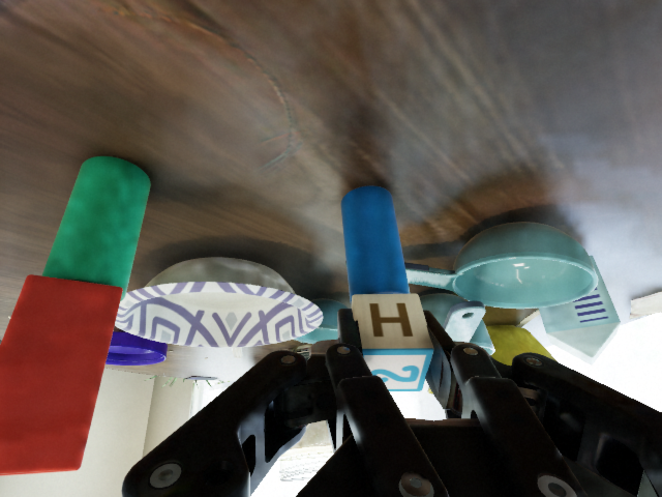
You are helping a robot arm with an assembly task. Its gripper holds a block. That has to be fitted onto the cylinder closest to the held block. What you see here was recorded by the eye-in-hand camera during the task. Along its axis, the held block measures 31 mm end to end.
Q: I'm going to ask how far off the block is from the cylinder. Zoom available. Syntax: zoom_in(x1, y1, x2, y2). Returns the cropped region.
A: zoom_in(290, 280, 450, 440)
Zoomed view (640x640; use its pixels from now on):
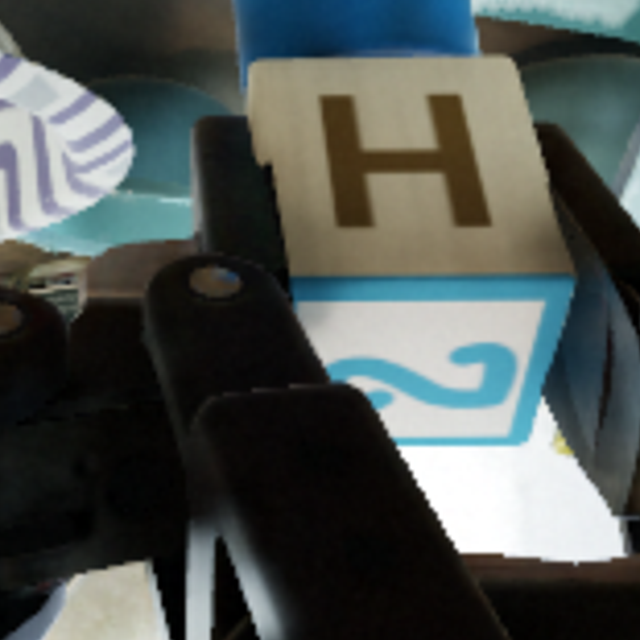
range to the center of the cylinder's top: 17.7 cm
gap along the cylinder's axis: 6.2 mm

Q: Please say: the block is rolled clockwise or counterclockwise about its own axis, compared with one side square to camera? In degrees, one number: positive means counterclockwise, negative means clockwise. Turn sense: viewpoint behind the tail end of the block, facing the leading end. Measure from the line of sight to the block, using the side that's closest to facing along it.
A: -11
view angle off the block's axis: 49°
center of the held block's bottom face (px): (368, 140)
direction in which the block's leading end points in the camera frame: [-0.02, -0.62, 0.79]
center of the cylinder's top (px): (362, 91)
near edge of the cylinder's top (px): (356, 47)
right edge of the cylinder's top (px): (484, 76)

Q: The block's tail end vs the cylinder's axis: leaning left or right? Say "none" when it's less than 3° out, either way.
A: none
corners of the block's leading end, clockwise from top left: (245, 54), (514, 50), (479, 217), (238, 221)
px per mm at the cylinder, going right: 8.3
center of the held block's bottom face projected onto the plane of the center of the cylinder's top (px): (362, 90)
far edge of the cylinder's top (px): (367, 128)

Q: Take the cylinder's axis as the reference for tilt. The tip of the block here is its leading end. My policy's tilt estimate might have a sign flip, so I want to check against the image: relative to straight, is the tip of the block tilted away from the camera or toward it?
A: The tip is tilted away from the camera.

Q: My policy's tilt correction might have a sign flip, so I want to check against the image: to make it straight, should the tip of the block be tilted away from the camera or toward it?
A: The tip should be tilted toward the camera.

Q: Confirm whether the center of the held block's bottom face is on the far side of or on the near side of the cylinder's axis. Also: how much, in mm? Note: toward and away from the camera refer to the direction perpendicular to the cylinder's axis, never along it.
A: 0.1 mm to the near side
